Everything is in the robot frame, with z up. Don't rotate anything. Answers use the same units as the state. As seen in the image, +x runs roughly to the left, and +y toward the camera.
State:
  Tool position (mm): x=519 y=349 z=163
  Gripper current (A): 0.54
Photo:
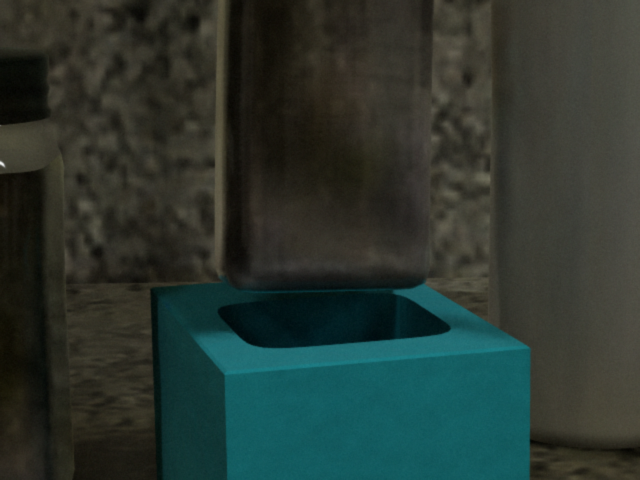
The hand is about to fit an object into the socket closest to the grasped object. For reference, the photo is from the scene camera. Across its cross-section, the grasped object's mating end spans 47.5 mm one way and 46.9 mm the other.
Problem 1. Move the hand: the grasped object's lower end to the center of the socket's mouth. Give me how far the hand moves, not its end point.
x=-3 y=0 z=-8

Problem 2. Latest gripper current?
0.54 A

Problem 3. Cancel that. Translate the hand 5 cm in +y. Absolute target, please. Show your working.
Now at x=519 y=349 z=163
Move by x=0 y=50 z=0
x: 519 + 0 = 519
y: 349 + 50 = 399
z: 163 + 0 = 163
Answer: x=519 y=399 z=163
